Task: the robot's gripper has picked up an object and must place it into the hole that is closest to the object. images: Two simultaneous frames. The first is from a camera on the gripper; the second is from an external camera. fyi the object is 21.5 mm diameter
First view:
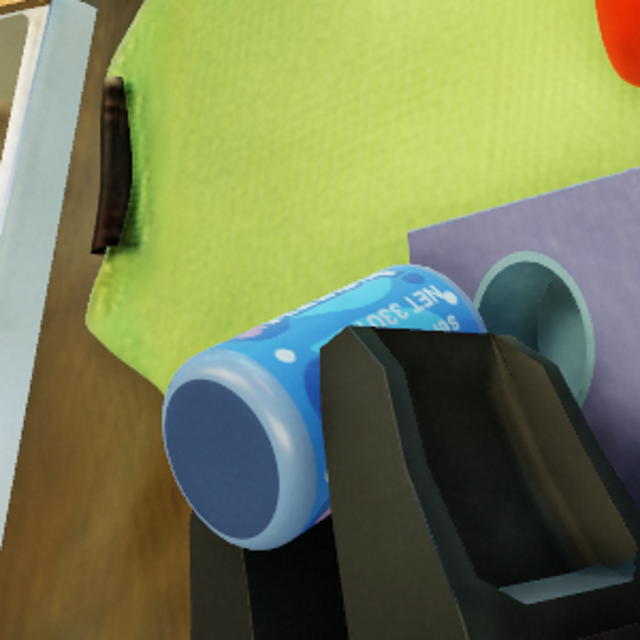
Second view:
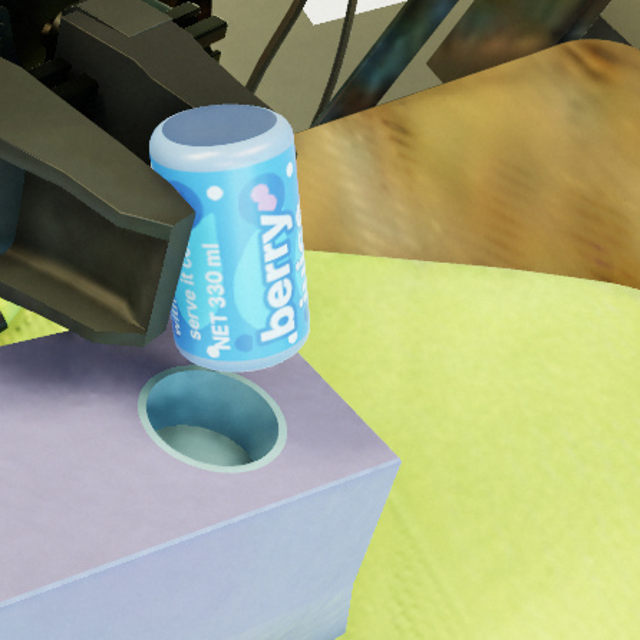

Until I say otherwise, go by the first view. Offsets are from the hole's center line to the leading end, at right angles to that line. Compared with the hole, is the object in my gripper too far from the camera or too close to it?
It's too far from the camera.
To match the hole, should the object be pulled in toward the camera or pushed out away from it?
Pulled in
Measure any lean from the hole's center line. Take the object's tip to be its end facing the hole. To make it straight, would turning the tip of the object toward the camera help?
Yes
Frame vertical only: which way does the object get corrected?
Toward the bottom
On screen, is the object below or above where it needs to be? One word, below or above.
above
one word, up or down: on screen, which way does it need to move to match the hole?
down
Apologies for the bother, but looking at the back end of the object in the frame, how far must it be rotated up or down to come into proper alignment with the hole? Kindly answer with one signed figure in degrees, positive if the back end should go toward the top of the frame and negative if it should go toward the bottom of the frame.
+17°
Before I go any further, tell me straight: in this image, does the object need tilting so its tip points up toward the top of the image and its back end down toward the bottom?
No
